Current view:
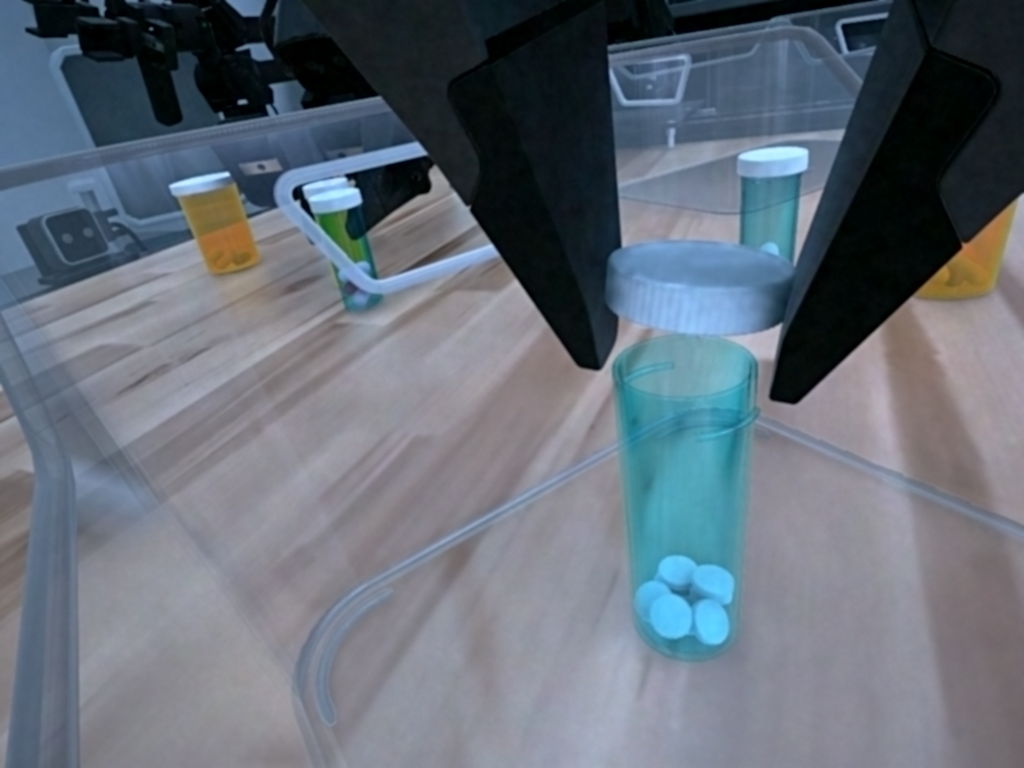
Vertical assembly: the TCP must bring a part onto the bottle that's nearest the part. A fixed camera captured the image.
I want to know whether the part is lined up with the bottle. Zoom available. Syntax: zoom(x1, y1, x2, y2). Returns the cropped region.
zoom(590, 260, 890, 560)
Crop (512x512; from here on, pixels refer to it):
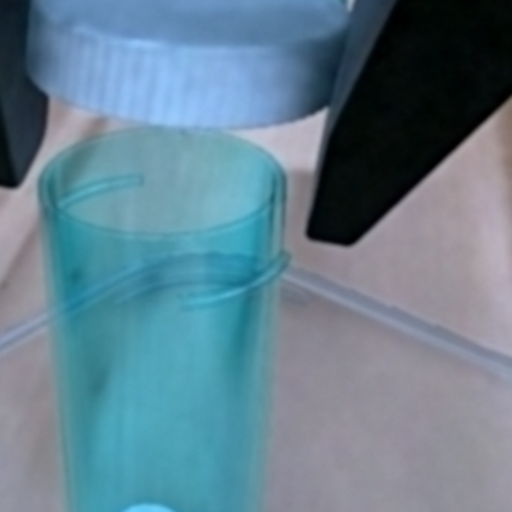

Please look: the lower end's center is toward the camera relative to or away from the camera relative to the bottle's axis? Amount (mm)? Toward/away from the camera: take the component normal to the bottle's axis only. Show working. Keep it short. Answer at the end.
Lower end at (176, 74), bottle at (157, 176)
Gap along the axis ≈ 11.2 mm
Pushed straight on, it lands at (176, 186)
Its miss has a component of 10.3 px toward the camera
Scale that way ≈ 5.01 px/mm
Offset = 10.3 / 5.01 = 2.1 mm
So: Toward, 2.1 mm

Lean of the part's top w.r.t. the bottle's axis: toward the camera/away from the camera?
Away

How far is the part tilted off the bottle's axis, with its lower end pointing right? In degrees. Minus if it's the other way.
-7
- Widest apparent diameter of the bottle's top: 251 px
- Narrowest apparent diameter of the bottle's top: 113 px
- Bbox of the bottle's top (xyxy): [36, 125, 287, 238]
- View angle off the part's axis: 71°
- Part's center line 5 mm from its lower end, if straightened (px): (176, 20)
